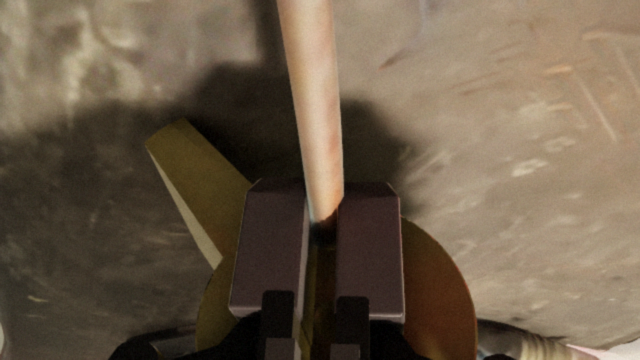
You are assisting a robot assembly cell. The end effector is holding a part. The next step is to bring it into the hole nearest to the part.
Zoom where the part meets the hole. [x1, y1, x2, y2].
[160, 40, 480, 360]
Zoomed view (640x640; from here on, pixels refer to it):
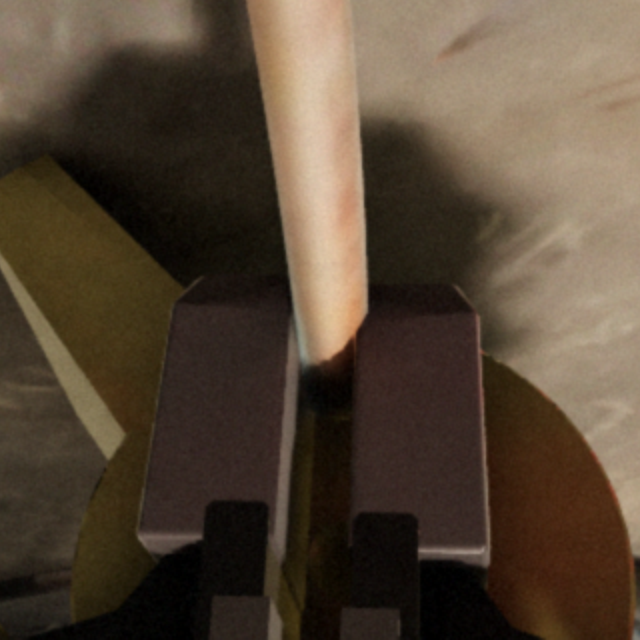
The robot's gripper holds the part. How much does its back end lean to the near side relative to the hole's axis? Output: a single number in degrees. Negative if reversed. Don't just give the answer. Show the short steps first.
If it were straight, the part would be seen about 27° from end-on
It's seen about 28° from end-on
Its back end leans 28 - 27 = 1° to the far side, so its leading end points to the near side
=> -1
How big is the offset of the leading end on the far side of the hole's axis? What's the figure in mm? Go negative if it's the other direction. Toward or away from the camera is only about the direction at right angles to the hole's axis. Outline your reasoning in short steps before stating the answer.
Leading end at [338, 404], hole at [348, 560]
Gap along the axis ≈ 13.6 mm
Pushed straight in, it lands at [345, 474]
Its miss has a component of 85.6 px to the far side
Scale that way ≈ 11.07 px/mm
Offset = 85.6 / 11.07 = 7.7 mm
=> 7.7
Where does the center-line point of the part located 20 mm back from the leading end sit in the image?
[322, 259]
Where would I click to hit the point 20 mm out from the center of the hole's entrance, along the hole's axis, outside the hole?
[336, 462]
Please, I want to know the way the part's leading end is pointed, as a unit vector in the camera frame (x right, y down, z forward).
[0.06, 0.55, 0.83]
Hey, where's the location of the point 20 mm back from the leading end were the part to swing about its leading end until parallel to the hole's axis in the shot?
[322, 263]
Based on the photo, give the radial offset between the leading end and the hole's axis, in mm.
7.8
